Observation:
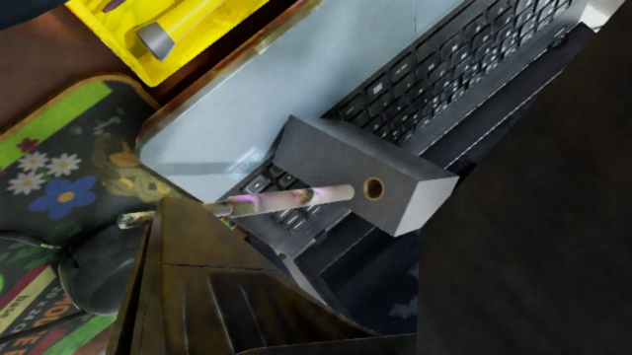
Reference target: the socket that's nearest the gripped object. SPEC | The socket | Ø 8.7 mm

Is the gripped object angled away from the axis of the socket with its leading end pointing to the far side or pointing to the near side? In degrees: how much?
far side, 1°
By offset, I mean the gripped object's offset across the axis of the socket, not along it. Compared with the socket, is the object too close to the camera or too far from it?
Too far
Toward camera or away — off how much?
5.7 mm away from the camera.
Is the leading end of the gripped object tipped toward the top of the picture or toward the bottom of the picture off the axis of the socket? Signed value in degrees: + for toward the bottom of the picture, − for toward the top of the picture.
0
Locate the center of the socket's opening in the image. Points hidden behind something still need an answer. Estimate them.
(373, 188)
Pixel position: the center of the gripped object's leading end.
(348, 191)
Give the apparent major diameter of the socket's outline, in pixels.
19 px
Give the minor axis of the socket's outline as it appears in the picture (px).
17 px
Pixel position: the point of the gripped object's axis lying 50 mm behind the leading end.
(276, 201)
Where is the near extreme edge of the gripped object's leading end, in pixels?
(355, 190)
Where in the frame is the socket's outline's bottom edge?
(374, 198)
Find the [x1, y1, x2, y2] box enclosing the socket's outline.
[364, 179, 382, 198]
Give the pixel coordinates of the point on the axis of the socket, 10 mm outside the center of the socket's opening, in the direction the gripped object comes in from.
(362, 190)
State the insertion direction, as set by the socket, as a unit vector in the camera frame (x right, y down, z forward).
[0.57, -0.04, 0.82]
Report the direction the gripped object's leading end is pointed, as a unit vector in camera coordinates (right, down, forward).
[0.55, -0.04, 0.83]
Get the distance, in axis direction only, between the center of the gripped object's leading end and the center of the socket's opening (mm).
12.1 mm
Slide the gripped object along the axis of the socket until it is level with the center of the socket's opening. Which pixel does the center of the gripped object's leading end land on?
(362, 190)
